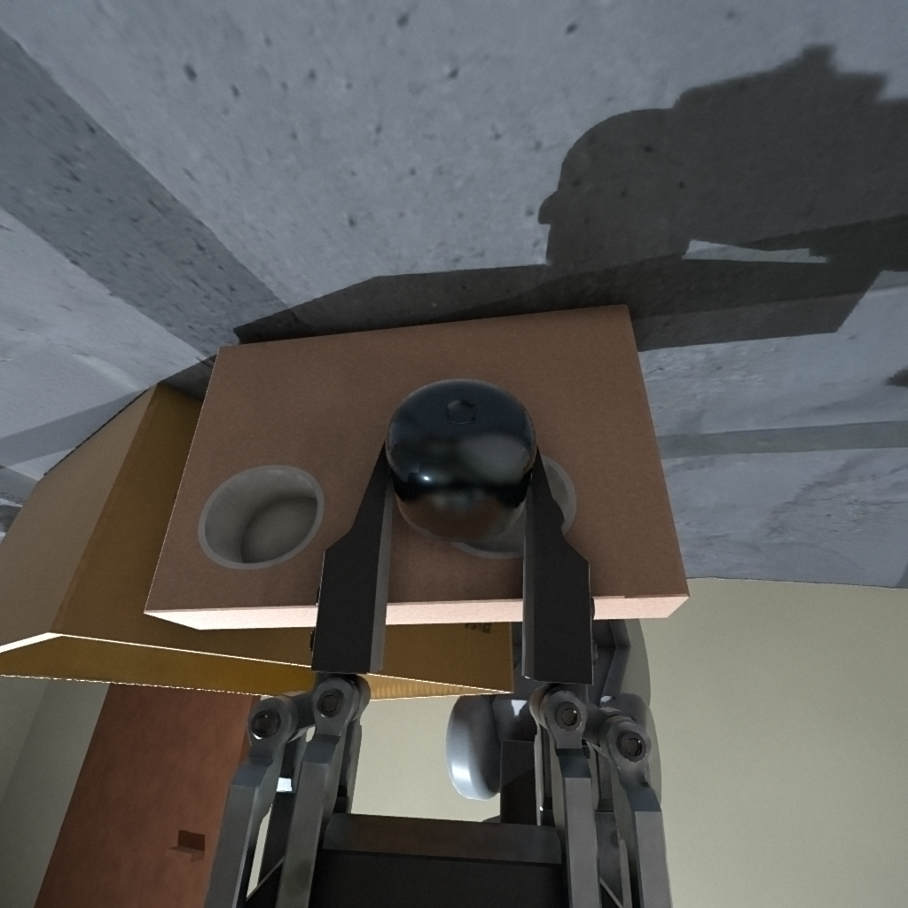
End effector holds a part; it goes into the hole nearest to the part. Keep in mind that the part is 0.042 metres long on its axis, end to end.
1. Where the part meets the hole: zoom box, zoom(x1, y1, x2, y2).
zoom(310, 300, 640, 630)
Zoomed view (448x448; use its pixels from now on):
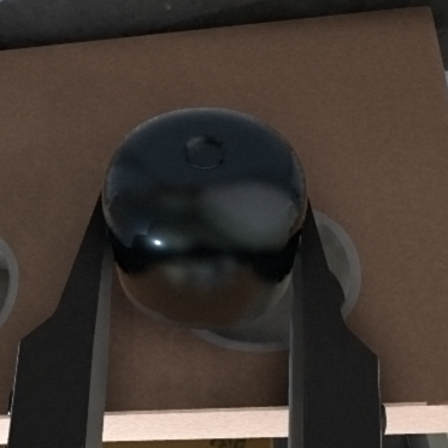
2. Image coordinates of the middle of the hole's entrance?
(262, 272)
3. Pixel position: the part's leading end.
(204, 260)
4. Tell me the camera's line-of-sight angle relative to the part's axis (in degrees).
25
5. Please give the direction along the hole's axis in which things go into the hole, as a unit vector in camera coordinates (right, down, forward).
[0.15, 0.47, 0.87]
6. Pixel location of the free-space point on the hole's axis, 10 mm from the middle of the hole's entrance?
(259, 254)
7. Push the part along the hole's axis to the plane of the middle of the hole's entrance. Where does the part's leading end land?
(209, 274)
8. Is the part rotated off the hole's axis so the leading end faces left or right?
left
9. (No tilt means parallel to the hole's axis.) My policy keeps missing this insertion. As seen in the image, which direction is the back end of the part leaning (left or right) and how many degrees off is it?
Right, 8 degrees
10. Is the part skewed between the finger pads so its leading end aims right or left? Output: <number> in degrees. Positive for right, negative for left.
1
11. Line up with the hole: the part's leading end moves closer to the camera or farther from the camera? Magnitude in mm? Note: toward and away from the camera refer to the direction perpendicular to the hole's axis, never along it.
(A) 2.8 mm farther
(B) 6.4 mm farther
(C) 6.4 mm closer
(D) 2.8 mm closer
D
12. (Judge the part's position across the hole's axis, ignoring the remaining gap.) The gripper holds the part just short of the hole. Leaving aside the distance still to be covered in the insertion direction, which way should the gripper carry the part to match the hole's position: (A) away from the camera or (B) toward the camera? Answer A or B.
B
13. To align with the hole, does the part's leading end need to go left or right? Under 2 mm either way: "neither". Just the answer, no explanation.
right
